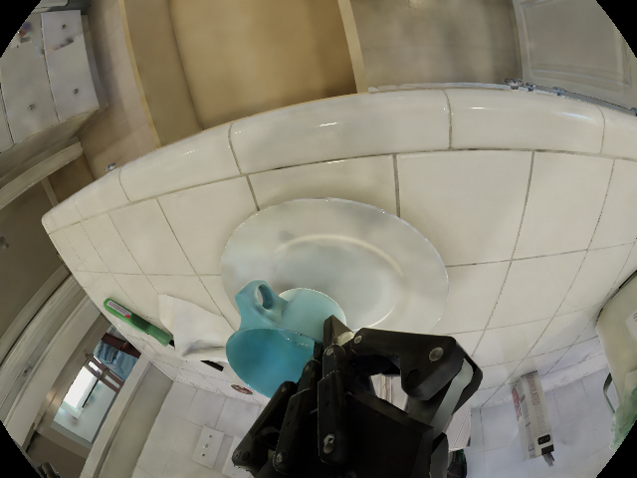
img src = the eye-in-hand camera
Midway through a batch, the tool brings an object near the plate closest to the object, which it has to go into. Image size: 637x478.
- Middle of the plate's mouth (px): [328, 305]
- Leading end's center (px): [308, 317]
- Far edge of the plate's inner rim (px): [315, 355]
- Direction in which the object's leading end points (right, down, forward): [0.21, -0.40, 0.89]
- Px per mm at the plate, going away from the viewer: 0.7
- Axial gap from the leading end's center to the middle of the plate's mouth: 0.0114 m
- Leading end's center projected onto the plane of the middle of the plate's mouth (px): [310, 307]
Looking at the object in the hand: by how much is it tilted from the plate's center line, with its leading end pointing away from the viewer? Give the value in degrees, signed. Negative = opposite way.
11
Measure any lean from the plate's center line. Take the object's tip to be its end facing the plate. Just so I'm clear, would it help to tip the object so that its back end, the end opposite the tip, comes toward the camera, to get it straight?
No
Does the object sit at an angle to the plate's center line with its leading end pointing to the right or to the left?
Right
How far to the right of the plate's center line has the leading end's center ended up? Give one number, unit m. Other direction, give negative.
-0.0152
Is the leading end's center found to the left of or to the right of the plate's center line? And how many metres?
Left, 0.0152 m
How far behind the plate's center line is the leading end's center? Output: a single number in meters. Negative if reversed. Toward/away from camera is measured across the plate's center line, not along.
0.0090
